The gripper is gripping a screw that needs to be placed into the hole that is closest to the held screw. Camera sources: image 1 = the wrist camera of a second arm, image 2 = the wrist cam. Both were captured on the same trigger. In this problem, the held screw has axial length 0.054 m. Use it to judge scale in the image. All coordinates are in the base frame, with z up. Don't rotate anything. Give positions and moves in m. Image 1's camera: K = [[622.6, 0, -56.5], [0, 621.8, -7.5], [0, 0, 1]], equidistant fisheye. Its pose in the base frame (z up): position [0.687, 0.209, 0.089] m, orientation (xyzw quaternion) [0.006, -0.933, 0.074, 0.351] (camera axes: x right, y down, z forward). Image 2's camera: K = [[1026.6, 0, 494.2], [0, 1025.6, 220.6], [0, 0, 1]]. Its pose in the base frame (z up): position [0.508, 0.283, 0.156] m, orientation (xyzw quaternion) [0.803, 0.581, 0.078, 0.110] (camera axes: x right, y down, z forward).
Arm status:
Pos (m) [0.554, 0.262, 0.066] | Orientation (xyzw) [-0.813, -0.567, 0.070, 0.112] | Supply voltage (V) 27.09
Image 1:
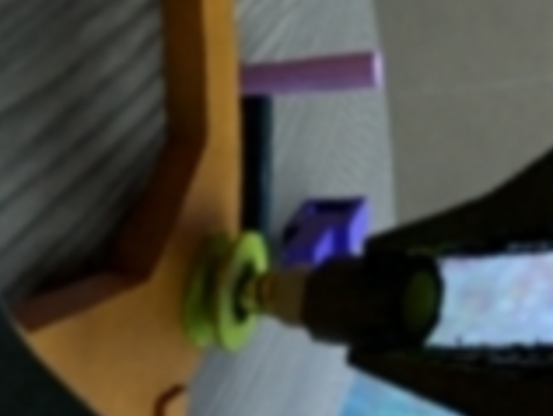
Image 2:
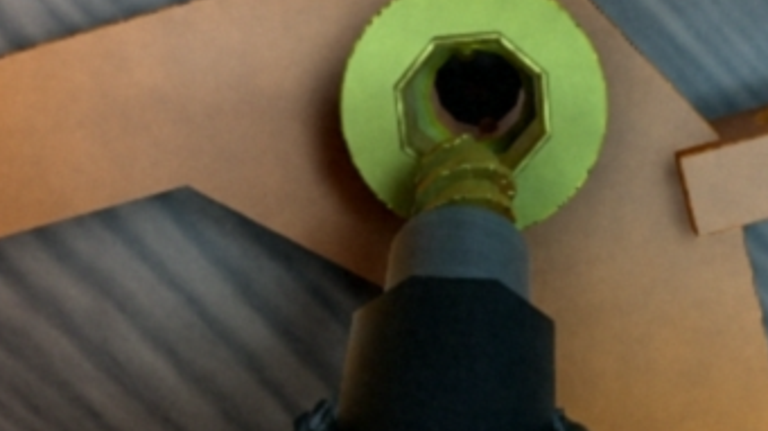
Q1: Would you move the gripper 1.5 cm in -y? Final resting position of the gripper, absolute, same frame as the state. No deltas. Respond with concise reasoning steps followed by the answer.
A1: Now at [0.554, 0.262, 0.066]
Move by [0.000, -0.015, 0.000]
x: 0.554 + 0.000 = 0.554
y: 0.262 - 0.015 = 0.247
z: 0.066 + 0.000 = 0.066
So: [0.554, 0.247, 0.066]
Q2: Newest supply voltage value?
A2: 27.09 V
